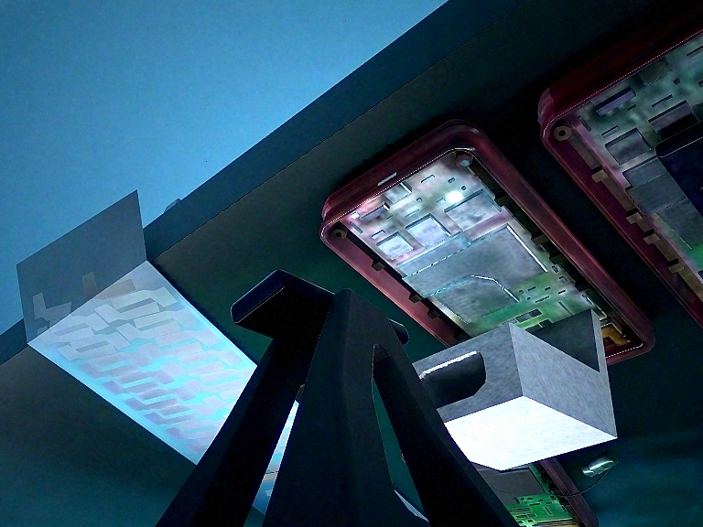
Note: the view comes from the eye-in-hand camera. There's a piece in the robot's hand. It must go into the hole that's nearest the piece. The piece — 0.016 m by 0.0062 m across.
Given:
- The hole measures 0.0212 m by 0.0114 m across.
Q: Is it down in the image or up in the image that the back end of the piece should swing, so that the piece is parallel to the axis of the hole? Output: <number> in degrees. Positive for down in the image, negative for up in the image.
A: -1
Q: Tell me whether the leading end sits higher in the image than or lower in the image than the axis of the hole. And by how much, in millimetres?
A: 1.1 mm higher
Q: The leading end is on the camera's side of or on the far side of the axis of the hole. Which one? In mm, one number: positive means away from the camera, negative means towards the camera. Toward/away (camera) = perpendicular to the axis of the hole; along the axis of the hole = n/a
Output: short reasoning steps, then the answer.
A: Leading end at [386, 349], hole at [451, 381]
Gap along the axis ≈ 17.4 mm
Pushed straight in, it lands at [428, 367]
Its miss has a component of 26.3 px away from the camera
Scale that way ≈ 2.93 px/mm
Offset = 26.3 / 2.93 = 9.0 mm
Answer: +9.0
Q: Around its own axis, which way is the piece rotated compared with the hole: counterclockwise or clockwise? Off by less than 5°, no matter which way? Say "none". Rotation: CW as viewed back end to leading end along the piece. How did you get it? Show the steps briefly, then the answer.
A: Across its leading end, its midline runs from [363, 364] to [410, 333]
Matched to the hole, that would run from [361, 359] to [411, 339]
So it's rolled about 12° counterclockwise
Answer: Counterclockwise
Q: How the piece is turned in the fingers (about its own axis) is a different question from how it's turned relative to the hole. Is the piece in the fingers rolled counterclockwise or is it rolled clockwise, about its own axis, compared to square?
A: Counterclockwise
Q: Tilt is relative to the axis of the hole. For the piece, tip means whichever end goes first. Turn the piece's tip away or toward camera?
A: toward
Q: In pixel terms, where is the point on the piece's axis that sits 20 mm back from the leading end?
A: [335, 328]
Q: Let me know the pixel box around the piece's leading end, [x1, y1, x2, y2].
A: [360, 324, 413, 373]
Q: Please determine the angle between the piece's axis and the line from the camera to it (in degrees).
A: 40
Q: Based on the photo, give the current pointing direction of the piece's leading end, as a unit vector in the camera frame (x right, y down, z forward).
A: [0.63, 0.33, 0.70]
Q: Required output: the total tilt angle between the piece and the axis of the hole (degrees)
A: 5
